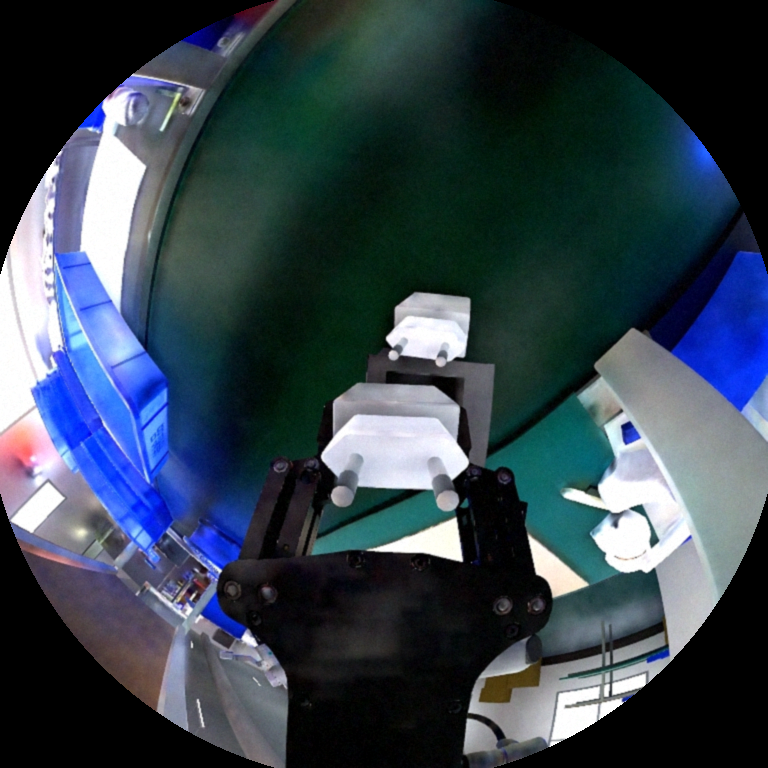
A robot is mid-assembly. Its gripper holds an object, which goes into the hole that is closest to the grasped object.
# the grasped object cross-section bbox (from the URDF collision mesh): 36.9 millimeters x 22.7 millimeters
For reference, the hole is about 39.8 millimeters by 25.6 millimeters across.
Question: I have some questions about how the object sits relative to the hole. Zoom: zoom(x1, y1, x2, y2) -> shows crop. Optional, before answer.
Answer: zoom(300, 320, 510, 530)
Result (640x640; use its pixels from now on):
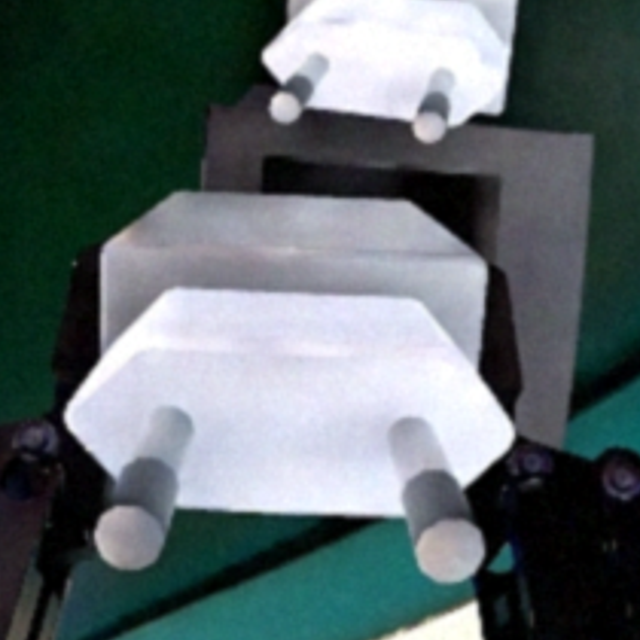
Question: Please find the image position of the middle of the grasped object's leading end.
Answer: (289, 269)
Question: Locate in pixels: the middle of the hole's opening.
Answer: (378, 241)
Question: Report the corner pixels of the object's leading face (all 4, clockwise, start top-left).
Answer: (171, 190), (414, 200), (404, 345), (167, 335)
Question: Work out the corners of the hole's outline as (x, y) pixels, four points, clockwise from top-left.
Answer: (261, 153), (502, 171), (489, 325), (250, 311)
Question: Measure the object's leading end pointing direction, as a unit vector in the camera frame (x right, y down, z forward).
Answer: [0.04, -0.10, 0.99]
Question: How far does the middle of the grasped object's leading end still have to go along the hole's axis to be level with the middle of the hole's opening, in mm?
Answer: Unclear when looking along the axis: roughly 0 to 15 mm. A side view would help.
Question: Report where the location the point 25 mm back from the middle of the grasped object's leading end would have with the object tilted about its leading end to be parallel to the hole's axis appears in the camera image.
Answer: (295, 290)
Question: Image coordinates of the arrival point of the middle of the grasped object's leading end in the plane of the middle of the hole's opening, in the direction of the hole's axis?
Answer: (288, 264)
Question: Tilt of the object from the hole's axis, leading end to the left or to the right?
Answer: Right
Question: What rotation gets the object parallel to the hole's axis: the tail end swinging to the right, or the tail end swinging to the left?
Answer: Right
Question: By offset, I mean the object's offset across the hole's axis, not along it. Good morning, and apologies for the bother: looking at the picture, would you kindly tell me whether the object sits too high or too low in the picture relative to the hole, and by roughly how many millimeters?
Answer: Too low, by 3.7 mm
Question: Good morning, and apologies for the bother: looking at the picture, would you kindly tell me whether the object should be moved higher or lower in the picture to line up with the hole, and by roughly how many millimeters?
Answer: Higher, by 3.7 mm
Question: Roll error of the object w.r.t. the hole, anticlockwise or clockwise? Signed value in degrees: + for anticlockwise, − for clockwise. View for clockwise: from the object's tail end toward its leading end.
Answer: 2
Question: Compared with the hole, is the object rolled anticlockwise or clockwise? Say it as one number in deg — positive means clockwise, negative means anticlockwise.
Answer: -2
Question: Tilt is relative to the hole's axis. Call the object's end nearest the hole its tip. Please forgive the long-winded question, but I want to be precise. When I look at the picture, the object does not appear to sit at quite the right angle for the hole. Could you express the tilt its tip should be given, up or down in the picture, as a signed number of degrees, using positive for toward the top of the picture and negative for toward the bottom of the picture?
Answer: -5°
